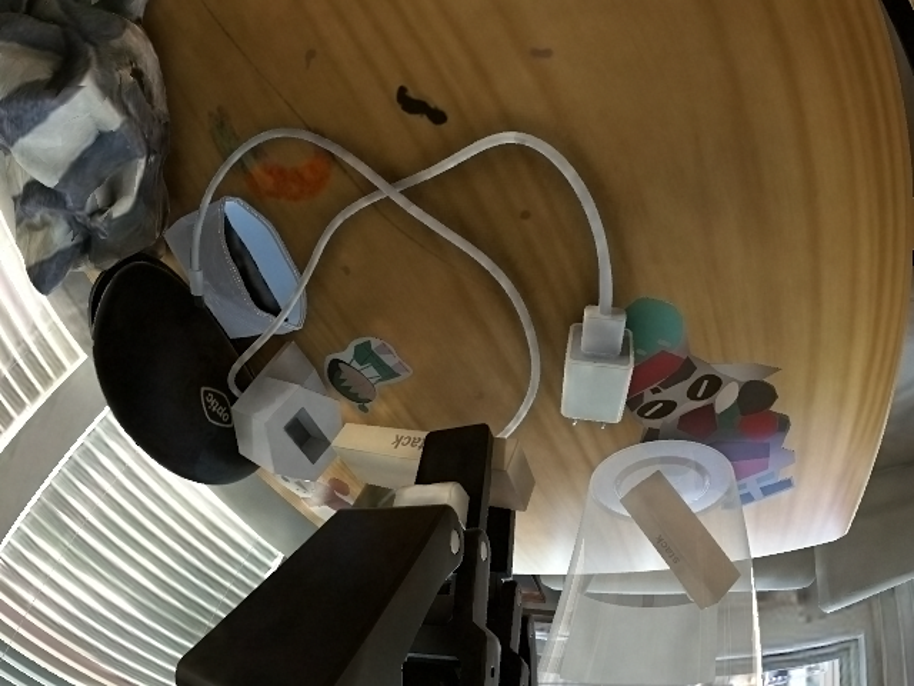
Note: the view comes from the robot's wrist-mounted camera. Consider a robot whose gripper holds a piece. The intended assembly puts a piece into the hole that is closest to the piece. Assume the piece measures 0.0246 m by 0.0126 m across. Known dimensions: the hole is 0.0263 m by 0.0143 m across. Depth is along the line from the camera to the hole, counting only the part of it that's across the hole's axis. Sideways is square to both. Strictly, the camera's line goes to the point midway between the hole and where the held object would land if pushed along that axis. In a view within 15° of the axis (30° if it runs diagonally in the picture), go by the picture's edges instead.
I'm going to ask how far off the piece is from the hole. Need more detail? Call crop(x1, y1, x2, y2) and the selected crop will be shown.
crop(200, 290, 540, 630)
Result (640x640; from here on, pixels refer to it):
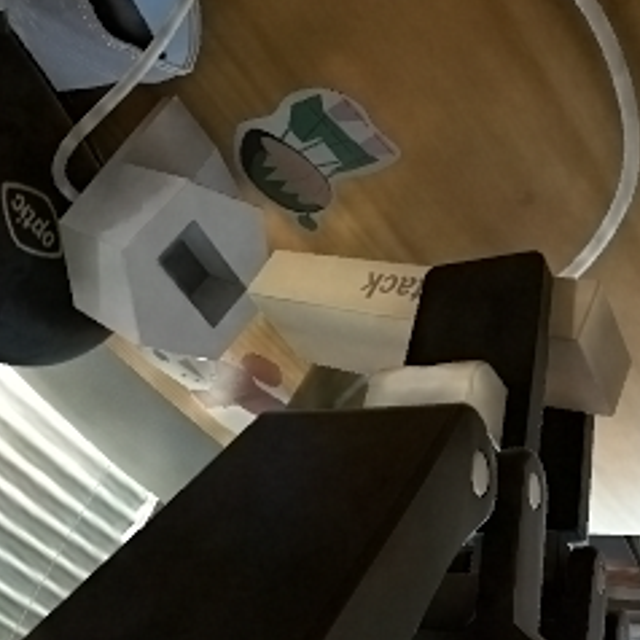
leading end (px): (287, 306)
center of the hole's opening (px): (203, 275)
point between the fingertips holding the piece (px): (516, 321)
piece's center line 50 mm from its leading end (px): (481, 336)
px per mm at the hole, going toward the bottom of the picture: 4.0
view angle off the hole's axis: 36°
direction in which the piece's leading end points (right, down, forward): [-0.86, 0.04, 0.52]
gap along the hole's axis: 30.8 mm
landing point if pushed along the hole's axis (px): (209, 276)
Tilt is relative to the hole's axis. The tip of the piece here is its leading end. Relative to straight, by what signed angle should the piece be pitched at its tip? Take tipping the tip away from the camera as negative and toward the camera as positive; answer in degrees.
-2°
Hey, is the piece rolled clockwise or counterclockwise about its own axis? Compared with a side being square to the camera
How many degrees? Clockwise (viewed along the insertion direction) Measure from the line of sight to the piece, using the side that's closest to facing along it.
clockwise, 33°
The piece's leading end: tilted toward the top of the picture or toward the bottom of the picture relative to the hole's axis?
down
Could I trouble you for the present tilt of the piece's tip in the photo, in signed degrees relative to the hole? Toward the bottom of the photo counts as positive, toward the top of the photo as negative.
+7°
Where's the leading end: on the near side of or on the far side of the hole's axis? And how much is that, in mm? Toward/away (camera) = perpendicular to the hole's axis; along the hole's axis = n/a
far side, 2.0 mm
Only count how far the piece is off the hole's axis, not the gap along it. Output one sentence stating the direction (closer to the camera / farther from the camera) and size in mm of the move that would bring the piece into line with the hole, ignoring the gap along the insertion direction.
Move it 2.0 mm closer to the camera.
